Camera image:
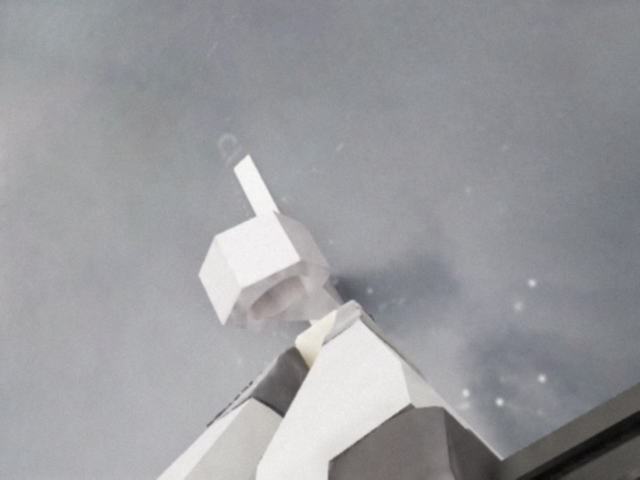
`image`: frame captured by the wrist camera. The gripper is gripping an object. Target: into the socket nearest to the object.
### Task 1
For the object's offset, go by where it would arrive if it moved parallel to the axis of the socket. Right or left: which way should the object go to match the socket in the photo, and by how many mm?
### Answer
Left, 6.0 mm

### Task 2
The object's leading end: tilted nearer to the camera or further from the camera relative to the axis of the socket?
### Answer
Nearer

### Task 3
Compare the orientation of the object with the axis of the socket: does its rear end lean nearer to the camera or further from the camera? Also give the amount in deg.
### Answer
Further, 13°

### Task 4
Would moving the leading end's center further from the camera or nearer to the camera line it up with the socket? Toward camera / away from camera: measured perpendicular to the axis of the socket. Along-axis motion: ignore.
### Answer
Further
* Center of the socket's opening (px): (278, 298)
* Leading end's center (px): (318, 322)
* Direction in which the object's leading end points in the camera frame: [-0.52, -0.82, 0.26]
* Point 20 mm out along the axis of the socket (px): (311, 360)
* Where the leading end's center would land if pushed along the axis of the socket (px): (290, 272)
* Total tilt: 14°
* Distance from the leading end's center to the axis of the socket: 11.6 mm
